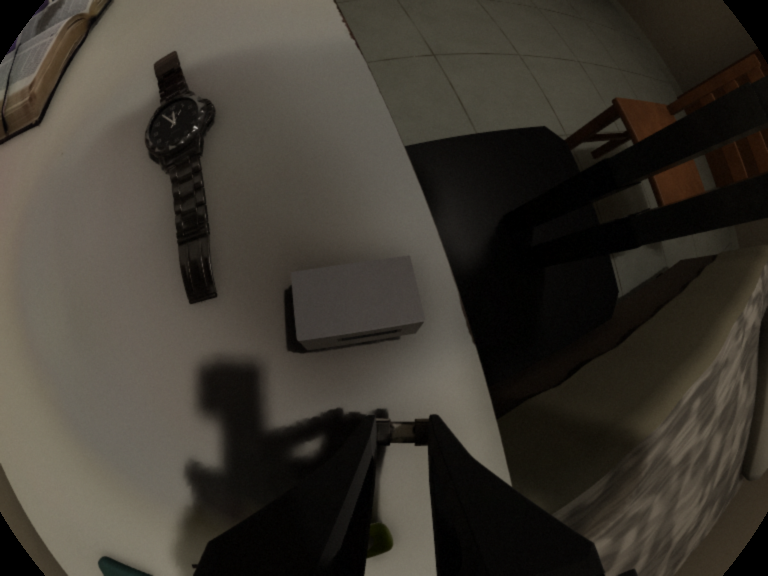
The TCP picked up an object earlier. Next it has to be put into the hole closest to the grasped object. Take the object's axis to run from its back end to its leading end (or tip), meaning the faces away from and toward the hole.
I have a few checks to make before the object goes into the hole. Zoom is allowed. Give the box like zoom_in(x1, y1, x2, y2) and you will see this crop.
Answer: zoom_in(290, 300, 480, 490)
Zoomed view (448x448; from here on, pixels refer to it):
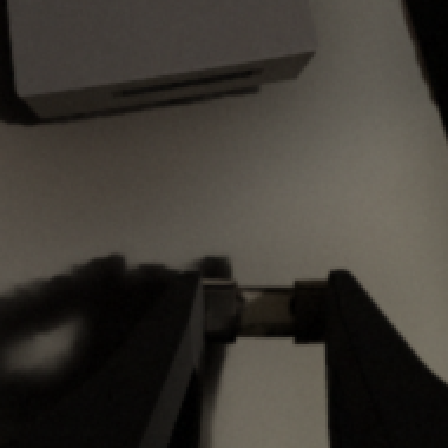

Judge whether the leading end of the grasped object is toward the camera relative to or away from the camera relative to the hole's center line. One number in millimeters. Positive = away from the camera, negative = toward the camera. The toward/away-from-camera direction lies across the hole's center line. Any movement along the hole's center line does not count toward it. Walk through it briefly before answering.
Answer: Leading end at (265, 280), hole at (188, 83)
Gap along the axis ≈ 33.8 mm
Pushed straight in, it lands at (226, 79)
Its miss has a component of 3.4 px away from the camera
Scale that way ≈ 1.29 px/mm
Offset = 3.4 / 1.29 = 2.6 mm
Answer: 2.6

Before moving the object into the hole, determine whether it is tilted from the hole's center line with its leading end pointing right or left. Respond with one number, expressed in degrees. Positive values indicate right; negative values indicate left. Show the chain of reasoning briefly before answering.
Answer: Leading end at (265, 280)
10 mm back along its center line: (264, 341)
If it were straight, that would be at (277, 339)
The difference has a component of 12.8 px left
At about 6.36 px/mm, that's 12.8 / 6.36 = 2.0 mm
Its back end leans asin(2.0 / 10) = 12° that way, so its leading end points right
Answer: 12

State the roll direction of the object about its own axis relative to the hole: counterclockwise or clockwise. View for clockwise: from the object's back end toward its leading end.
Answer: Counterclockwise

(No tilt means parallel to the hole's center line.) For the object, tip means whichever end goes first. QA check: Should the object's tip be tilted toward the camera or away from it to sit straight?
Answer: The tip should be tilted 9° toward the camera.

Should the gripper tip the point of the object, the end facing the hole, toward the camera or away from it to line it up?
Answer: Toward the camera

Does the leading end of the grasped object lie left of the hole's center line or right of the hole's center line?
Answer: Right

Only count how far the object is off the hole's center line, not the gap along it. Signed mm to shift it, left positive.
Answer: 6.3 mm
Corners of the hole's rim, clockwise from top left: (122, 90), (254, 69), (251, 75), (123, 96)
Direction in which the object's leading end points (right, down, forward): [0.02, -0.87, 0.49]
